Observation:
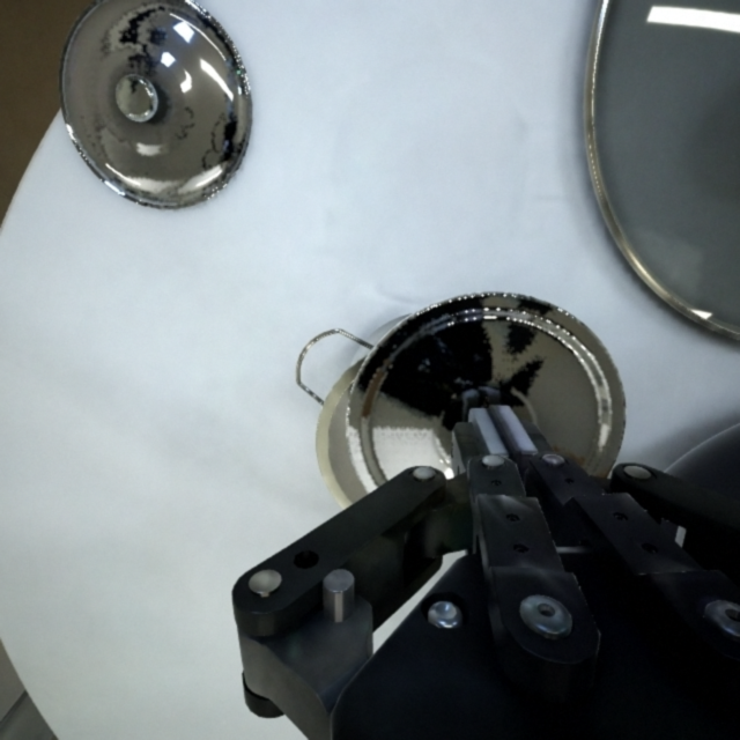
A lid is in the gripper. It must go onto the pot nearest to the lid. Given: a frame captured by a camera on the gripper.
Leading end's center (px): (482, 428)
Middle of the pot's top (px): (433, 451)
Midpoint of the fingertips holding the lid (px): (486, 432)
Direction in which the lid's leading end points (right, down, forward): [0.04, -0.31, 0.95]
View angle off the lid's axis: 27 degrees
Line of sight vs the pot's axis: 29 degrees
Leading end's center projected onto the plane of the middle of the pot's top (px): (477, 410)

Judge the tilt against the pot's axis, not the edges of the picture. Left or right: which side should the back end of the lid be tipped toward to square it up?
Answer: Left

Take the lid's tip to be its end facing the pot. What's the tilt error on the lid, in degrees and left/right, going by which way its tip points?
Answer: 3° left

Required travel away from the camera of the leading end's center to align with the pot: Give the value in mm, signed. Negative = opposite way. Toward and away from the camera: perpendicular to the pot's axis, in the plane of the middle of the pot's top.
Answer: 15.2

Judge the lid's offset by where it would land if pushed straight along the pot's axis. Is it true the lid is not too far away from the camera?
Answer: Yes
